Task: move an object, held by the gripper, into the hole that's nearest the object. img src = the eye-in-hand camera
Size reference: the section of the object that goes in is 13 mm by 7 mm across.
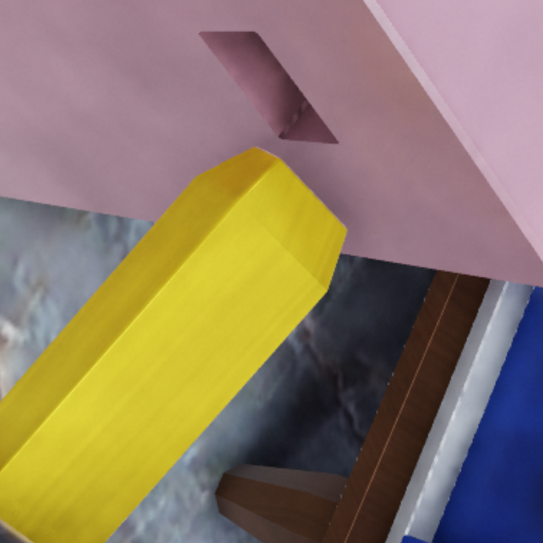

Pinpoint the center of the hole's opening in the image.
(268, 87)

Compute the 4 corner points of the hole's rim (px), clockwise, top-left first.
(196, 31), (256, 31), (340, 144), (279, 139)

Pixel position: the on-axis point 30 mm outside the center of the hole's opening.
(61, 362)

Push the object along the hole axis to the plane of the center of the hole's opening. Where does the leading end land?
(348, 125)

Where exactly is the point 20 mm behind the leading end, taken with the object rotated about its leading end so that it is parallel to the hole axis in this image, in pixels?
(163, 377)

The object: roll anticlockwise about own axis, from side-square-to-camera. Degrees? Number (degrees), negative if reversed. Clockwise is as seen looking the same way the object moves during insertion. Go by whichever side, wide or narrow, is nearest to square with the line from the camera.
-35.7

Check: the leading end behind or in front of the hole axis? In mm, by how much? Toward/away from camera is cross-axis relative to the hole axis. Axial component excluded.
2.9 mm in front

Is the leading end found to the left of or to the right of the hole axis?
right

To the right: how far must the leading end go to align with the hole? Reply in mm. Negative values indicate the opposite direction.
-7.2

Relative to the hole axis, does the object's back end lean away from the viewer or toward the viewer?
away

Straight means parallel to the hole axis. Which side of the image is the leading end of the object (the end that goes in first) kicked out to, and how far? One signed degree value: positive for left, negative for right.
-4.5°

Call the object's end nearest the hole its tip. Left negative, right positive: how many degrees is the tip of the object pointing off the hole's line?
4.5°
